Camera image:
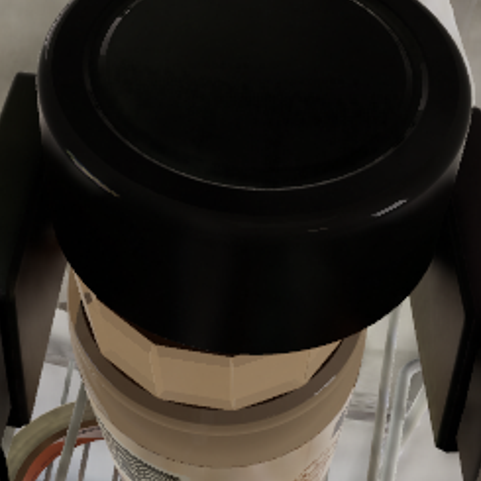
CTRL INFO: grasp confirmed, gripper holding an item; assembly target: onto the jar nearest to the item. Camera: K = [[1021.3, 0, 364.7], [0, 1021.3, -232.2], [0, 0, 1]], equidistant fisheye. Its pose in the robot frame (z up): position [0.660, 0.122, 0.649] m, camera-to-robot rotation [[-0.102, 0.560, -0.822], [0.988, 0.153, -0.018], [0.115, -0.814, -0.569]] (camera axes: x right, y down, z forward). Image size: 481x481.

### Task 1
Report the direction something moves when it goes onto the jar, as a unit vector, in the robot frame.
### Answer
[0.00, 0.00, -1.00]
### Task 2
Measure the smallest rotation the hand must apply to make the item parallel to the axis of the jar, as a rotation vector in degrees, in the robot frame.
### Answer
[-1, 10, 0]
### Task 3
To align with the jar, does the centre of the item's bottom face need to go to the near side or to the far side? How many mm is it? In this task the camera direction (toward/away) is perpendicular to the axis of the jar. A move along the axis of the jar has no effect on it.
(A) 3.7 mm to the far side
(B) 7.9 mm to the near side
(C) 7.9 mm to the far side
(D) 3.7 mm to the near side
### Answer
A
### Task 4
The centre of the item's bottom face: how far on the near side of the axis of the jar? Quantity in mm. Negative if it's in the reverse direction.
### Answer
3.7
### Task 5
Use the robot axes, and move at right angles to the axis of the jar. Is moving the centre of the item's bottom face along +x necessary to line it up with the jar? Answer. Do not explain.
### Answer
No
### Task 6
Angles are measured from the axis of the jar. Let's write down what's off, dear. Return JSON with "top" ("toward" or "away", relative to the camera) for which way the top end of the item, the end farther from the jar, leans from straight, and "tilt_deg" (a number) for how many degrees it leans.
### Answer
{"top": "away", "tilt_deg": 10}
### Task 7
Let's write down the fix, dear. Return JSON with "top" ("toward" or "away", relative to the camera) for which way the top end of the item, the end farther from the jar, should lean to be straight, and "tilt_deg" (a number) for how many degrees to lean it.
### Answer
{"top": "toward", "tilt_deg": 10}
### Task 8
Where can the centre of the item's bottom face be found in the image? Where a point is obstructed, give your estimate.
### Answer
[246, 193]
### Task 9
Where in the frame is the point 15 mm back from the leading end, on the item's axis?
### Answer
[253, 99]
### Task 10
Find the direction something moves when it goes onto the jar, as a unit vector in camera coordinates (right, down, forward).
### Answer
[-0.12, 0.81, 0.57]
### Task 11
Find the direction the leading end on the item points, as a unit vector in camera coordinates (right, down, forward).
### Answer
[-0.12, 0.90, 0.41]
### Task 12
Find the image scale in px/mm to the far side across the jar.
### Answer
6.7
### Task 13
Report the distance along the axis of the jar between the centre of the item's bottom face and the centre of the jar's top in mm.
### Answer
15.9 mm
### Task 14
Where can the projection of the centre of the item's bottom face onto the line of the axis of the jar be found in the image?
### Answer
[217, 165]
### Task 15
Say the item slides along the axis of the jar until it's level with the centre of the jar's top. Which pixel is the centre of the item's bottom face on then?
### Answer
[243, 256]
